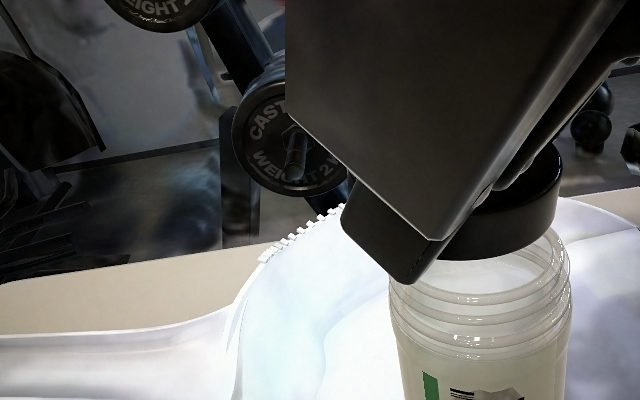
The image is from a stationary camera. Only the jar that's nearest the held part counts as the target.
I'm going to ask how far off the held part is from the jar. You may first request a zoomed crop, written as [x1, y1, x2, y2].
[270, 30, 630, 390]
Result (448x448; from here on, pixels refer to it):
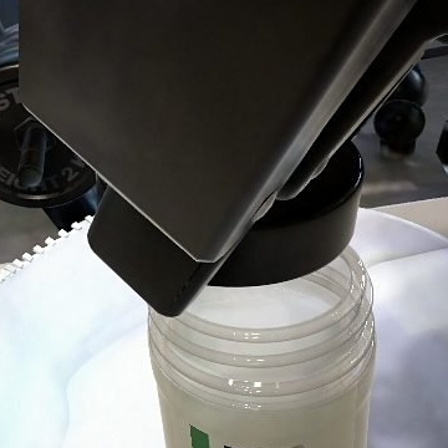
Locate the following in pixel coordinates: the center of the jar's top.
(253, 266)
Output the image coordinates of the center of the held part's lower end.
(221, 208)
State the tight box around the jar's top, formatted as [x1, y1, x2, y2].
[149, 212, 366, 335]
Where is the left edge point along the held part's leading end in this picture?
(99, 204)
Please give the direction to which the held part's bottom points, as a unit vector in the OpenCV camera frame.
[0.09, 0.84, 0.54]
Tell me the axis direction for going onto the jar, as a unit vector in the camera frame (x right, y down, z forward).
[0.17, 0.85, 0.49]
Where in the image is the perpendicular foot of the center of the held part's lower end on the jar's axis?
(251, 211)
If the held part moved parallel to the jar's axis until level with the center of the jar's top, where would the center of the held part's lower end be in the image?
(224, 262)
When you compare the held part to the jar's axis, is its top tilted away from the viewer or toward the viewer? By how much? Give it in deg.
2° toward
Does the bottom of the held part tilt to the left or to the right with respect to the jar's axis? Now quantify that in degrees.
5° left
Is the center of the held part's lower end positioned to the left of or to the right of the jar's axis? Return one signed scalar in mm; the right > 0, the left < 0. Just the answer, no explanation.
-6
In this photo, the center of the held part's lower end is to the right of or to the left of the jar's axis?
left
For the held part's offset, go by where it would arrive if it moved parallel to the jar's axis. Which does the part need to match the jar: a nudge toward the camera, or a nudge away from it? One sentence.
It needs a nudge toward the camera.
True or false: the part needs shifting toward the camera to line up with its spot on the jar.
True
